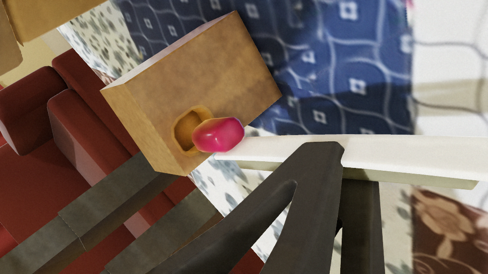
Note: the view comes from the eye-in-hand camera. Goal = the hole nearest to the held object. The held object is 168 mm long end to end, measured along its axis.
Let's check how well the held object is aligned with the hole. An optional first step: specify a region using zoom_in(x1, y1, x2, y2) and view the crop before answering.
zoom_in(140, 60, 300, 220)
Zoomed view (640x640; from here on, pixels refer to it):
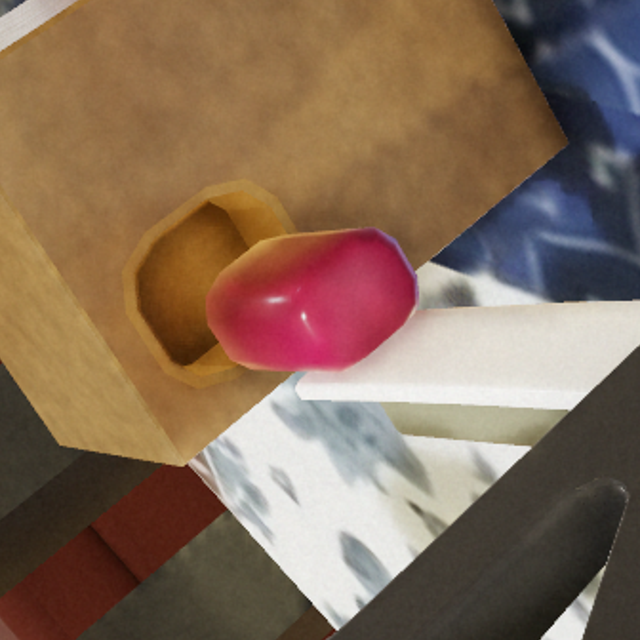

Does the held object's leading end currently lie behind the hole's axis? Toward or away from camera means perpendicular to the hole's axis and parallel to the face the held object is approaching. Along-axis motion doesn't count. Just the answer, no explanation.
yes

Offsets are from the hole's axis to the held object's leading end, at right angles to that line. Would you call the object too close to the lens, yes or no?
No

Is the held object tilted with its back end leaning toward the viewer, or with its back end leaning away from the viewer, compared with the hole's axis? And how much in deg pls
1 degree away

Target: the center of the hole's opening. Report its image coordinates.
[221, 282]

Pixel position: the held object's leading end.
[260, 301]

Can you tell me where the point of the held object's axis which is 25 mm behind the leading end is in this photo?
[393, 301]

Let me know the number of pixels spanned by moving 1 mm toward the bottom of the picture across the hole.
9.4

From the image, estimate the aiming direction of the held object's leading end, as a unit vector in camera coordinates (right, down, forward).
[-0.56, 0.00, 0.83]

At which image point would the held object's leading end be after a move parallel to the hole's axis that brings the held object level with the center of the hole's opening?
[228, 301]

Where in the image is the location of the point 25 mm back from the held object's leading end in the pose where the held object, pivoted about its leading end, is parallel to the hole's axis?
[391, 301]
